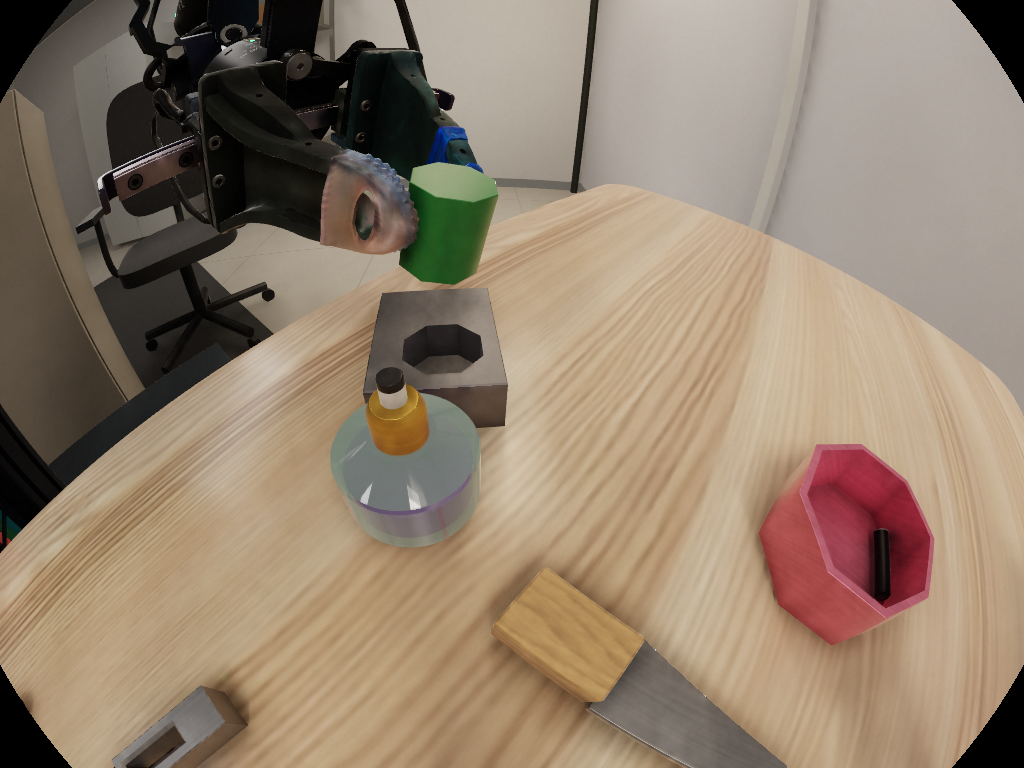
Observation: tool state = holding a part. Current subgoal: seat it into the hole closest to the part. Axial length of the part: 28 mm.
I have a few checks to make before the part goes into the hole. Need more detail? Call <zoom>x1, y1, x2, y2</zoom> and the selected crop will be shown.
<zoom>340, 100, 650, 410</zoom>
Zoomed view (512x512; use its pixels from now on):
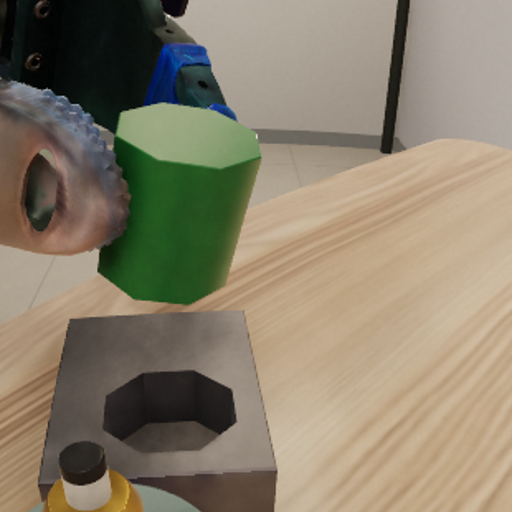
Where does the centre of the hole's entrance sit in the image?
x=169, y=408
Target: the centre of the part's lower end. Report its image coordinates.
x=162, y=264
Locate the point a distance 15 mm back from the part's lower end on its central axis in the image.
x=175, y=197
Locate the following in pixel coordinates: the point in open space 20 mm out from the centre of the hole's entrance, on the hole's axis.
x=165, y=330
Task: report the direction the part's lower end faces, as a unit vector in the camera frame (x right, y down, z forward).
[-0.27, 0.59, 0.76]
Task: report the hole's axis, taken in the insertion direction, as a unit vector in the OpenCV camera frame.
[-0.06, 0.73, 0.68]
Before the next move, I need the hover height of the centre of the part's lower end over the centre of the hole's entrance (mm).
35
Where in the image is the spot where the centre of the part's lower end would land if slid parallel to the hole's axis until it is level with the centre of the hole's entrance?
x=168, y=409
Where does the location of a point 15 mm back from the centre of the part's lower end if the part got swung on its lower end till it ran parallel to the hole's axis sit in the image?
x=159, y=190
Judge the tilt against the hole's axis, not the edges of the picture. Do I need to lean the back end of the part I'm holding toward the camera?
No.
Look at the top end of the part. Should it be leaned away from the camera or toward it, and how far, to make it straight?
Away from the camera, 11 degrees
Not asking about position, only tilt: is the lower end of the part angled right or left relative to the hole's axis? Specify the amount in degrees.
10° left
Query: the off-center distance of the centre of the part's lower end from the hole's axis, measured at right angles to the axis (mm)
0
